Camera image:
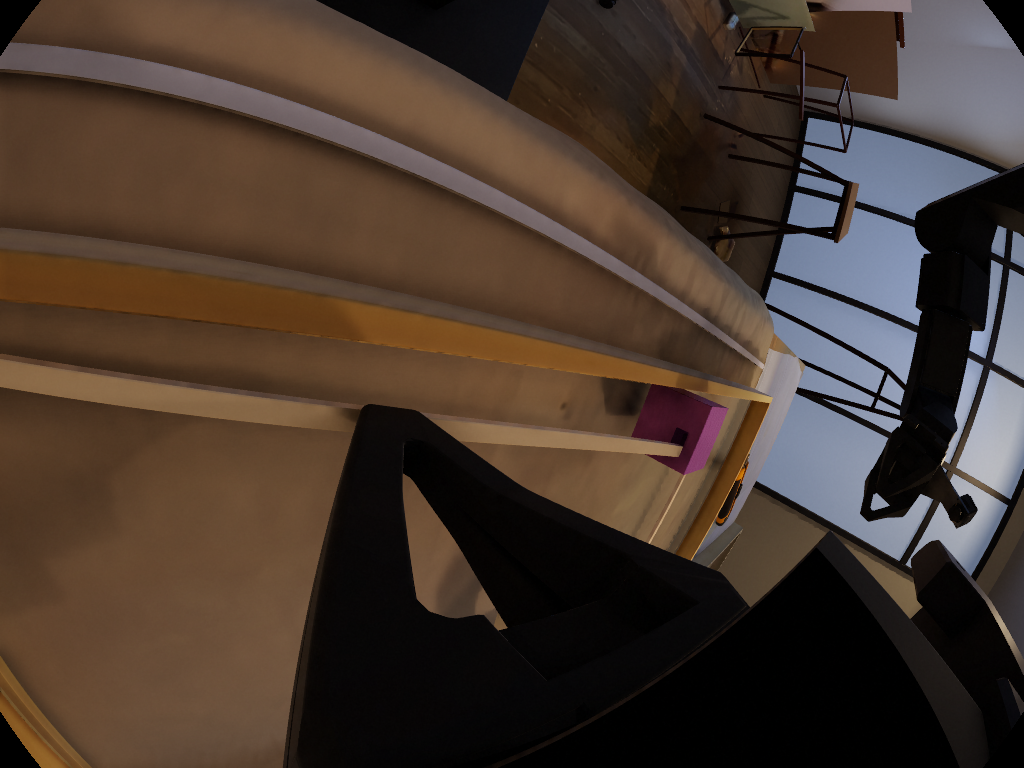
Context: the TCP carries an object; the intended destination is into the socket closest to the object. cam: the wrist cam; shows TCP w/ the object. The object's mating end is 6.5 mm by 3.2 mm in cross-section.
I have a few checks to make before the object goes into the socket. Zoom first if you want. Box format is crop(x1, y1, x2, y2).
crop(640, 420, 740, 520)
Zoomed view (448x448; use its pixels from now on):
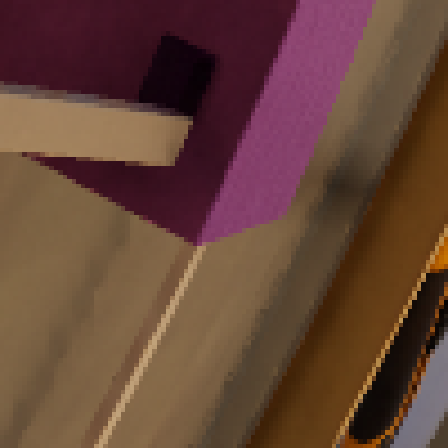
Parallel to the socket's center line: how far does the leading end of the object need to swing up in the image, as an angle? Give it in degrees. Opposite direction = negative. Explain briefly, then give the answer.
Leading end at (172, 137)
30 mm back along its center line: (40, 131)
If it were straight, that would be at (64, 155)
The difference has a component of 27.0 px up in the image
At about 10.27 px/mm, that's 27.0 / 10.27 = 2.6 mm
Its tail end leans asin(2.6 / 30) = 5° that way, so its leading end points down in the image
Final answer: +5
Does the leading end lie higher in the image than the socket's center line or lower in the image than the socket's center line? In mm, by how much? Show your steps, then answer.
Leading end at (172, 137), socket at (173, 87)
Gap along the axis ≈ 4.2 mm
Pushed straight in, it lands at (184, 134)
Its miss has a component of 48.6 px down in the image
Scale that way ≈ 8.86 px/mm
Offset = 48.6 / 8.86 = 5.5 mm
Final answer: Lower, 5.5 mm
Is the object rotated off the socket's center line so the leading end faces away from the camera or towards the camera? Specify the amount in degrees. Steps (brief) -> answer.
If it were straight, the object would be seen about 21° from end-on
It's seen about 26° from end-on
Its tail end leans 26 - 21 = 5° away from the camera, so its leading end points towards the camera
Final answer: Towards, 5 deg
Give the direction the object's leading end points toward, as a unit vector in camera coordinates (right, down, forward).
[0.75, 0.15, 0.65]
